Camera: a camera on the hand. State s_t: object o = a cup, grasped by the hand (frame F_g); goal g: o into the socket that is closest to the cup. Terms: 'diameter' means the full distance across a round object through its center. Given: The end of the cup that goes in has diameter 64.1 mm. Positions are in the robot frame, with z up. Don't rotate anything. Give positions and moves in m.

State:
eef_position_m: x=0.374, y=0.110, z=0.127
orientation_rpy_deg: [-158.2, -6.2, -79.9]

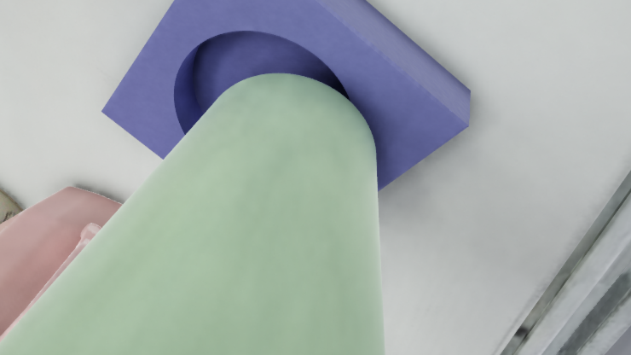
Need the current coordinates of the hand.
x=0.374, y=0.110, z=0.127
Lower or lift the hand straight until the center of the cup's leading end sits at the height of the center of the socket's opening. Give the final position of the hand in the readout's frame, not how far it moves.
x=0.374, y=0.110, z=0.124
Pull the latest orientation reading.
[-158.2, -6.2, -79.9]
